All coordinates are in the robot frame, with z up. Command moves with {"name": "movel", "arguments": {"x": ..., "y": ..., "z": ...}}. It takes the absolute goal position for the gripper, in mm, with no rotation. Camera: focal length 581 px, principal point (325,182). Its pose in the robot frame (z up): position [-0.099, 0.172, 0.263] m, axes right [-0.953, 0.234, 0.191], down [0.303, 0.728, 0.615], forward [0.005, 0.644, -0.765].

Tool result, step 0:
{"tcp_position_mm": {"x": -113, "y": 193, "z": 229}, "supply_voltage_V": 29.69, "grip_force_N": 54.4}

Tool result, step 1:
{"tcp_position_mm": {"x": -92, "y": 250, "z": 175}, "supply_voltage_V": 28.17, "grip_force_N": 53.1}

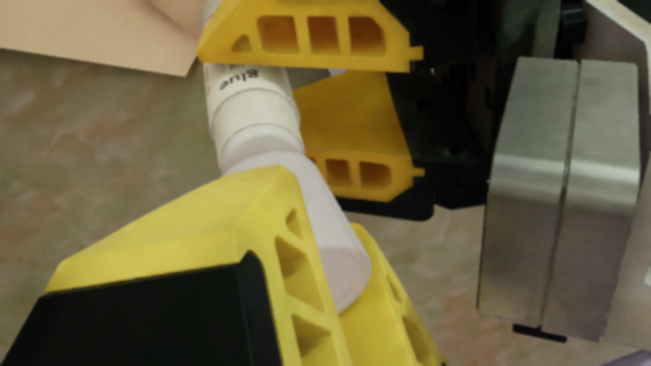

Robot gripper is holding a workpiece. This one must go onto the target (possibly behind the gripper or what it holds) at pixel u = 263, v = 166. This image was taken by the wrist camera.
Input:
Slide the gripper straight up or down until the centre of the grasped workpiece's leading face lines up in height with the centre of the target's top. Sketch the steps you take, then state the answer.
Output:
Now at {"x": -92, "y": 250, "z": 175}
Move by {"x": 0, "y": 0, "z": -22}
x: -92 + 0 = -92
y: 250 + 0 = 250
z: 175 - 22 = 153
Answer: {"name": "movel", "arguments": {"x": -92, "y": 250, "z": 153}}
